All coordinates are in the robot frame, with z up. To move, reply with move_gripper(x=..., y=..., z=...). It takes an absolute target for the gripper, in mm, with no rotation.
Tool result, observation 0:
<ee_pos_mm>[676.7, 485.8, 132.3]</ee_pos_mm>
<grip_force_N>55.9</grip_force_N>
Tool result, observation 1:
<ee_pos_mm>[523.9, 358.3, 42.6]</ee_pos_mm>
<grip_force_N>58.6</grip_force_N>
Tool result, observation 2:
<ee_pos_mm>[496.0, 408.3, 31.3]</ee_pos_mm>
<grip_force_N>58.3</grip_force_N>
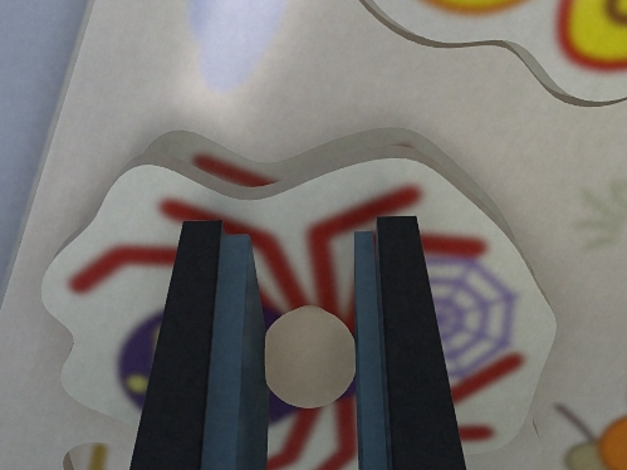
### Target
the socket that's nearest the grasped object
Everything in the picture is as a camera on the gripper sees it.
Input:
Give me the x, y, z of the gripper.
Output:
[496.0, 408.3, 31.3]

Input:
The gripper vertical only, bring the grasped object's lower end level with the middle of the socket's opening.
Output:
move_gripper(x=496.0, y=408.3, z=18.2)
